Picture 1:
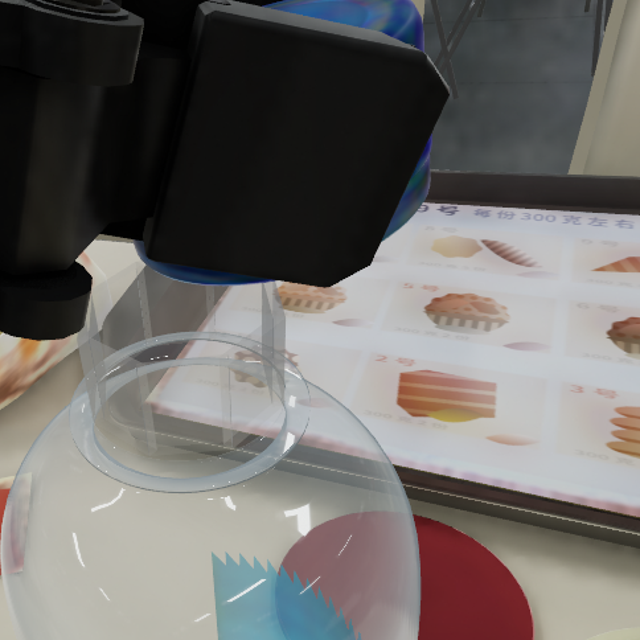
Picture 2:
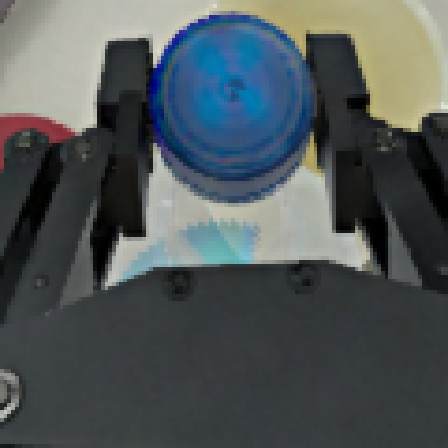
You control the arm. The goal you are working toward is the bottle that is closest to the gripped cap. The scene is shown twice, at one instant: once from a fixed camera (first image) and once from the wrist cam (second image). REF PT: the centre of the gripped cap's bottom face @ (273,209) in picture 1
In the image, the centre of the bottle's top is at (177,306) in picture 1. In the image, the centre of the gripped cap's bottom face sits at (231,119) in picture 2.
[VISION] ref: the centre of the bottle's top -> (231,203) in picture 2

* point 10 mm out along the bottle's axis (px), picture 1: (170,231)
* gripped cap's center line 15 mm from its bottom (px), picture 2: (232,92)
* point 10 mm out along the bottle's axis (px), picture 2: (232,180)
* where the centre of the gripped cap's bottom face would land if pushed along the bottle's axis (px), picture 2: (230,145)
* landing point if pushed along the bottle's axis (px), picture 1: (272,294)

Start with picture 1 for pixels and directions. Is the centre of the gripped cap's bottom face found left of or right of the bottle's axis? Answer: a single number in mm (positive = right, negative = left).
11

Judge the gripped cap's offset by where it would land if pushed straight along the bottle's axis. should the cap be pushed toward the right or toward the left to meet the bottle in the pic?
toward the left

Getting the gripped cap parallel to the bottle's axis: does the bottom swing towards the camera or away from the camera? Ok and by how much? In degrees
away, 1 deg

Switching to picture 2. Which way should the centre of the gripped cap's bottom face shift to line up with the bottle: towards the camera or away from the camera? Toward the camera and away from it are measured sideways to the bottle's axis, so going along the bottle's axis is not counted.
towards
